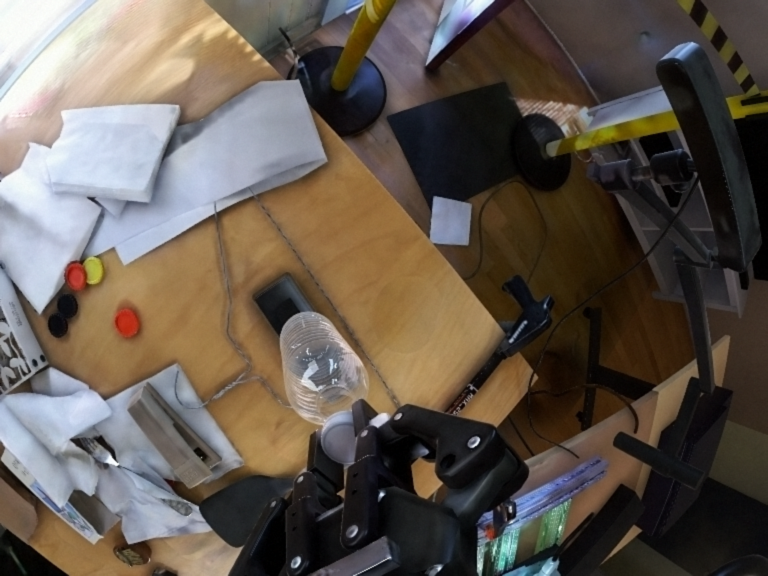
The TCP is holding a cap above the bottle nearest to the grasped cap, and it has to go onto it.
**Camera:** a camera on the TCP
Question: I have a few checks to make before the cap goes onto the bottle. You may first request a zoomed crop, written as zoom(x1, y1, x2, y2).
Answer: zoom(270, 360, 390, 480)
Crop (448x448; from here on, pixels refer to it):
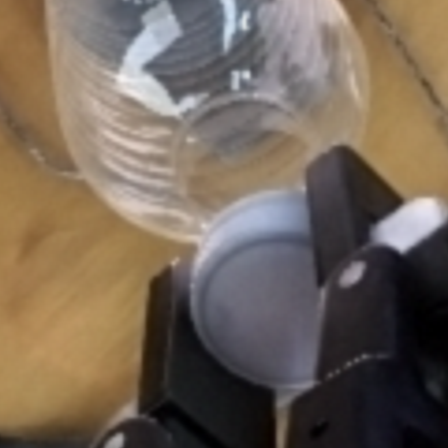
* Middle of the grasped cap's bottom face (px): (289, 274)
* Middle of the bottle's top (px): (247, 169)
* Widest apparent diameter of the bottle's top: 159 px
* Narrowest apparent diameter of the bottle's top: 140 px
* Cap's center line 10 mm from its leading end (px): (285, 304)
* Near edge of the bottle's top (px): (217, 101)
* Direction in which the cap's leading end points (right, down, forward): [-0.04, -0.05, 1.00]
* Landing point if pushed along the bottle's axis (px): (246, 180)
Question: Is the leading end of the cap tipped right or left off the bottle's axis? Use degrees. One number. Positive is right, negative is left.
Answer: +13.5
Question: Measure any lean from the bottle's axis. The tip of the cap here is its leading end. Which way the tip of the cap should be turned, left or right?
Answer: It should be turned to the left.
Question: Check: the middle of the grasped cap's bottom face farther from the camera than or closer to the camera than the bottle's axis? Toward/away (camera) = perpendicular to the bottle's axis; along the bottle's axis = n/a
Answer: Farther
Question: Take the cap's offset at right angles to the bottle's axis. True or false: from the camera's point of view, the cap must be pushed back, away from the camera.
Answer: False
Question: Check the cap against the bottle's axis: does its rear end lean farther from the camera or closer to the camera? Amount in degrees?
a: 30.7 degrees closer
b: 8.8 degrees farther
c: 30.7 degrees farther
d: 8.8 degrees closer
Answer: d
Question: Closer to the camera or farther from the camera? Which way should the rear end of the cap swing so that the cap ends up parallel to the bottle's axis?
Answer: Farther
